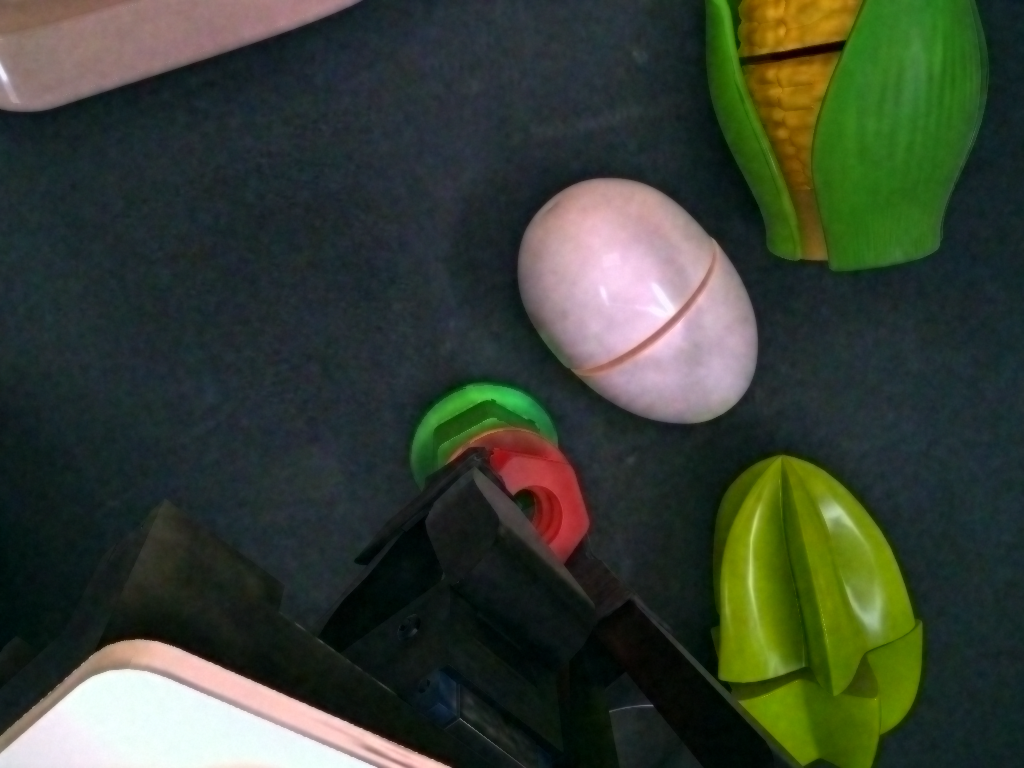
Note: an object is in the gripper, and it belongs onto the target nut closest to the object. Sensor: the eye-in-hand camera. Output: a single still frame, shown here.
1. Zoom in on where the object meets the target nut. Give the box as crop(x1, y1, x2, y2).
crop(370, 350, 650, 630)
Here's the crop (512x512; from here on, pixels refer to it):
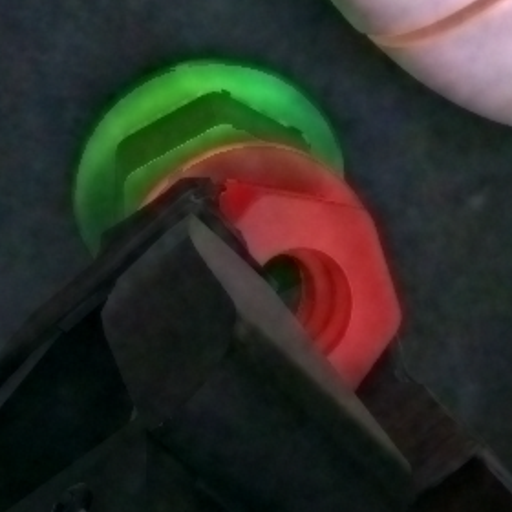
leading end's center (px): (246, 290)
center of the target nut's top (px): (221, 229)
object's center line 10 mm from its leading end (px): (285, 303)
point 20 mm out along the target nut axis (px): (245, 308)
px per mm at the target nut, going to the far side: 7.5
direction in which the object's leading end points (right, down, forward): [-0.44, -0.04, 0.90]
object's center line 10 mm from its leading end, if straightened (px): (259, 332)
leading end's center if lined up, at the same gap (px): (233, 269)
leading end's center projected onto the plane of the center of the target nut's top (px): (233, 249)
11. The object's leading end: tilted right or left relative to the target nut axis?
left
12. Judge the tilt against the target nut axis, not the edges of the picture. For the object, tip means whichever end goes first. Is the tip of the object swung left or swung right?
It's swung left.
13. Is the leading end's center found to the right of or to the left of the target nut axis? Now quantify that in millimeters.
0.7 mm right
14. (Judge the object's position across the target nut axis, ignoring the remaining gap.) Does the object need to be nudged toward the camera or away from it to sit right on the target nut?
Toward it
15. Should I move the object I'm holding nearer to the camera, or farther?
I should move it nearer.
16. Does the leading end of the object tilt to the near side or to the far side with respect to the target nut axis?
far side
